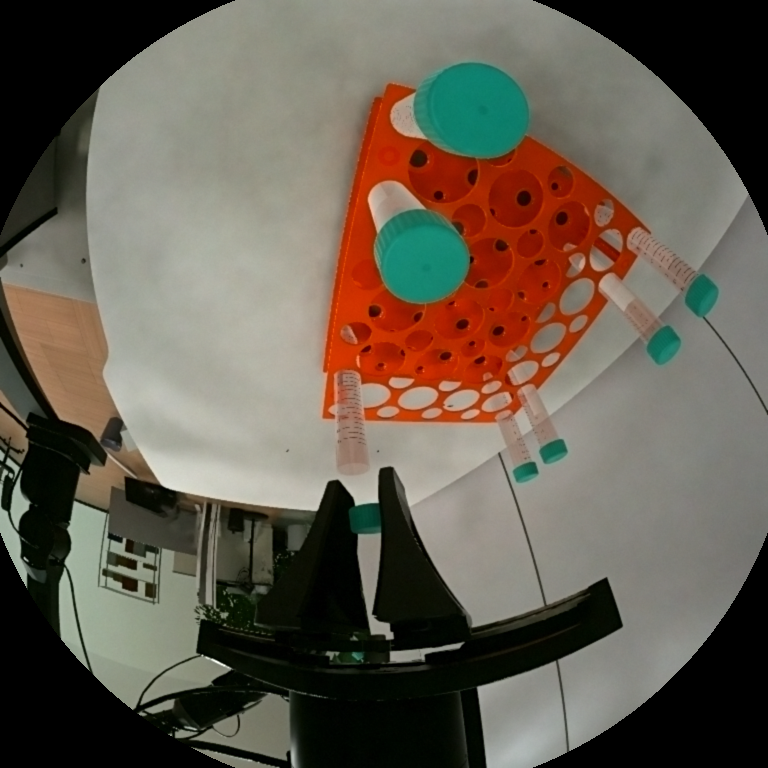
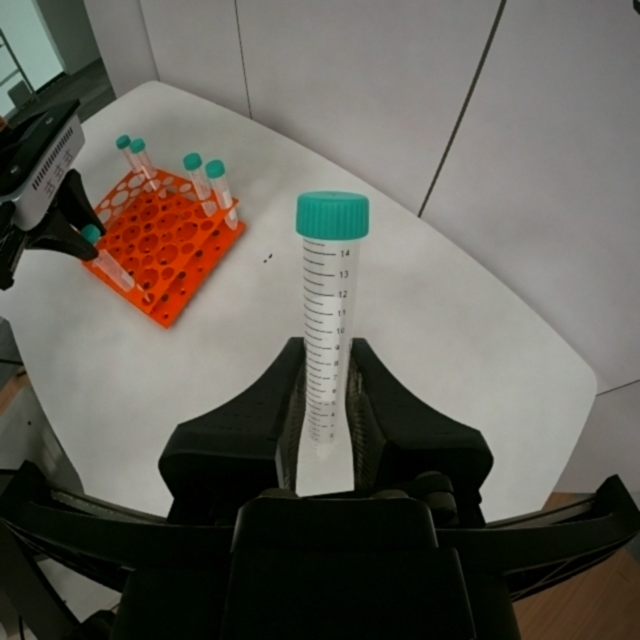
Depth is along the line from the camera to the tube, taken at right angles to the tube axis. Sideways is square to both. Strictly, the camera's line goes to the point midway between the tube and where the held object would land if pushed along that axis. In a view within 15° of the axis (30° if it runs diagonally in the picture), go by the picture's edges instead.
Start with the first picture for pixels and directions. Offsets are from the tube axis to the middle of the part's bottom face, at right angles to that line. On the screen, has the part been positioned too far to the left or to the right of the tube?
It has been positioned too far to the right.
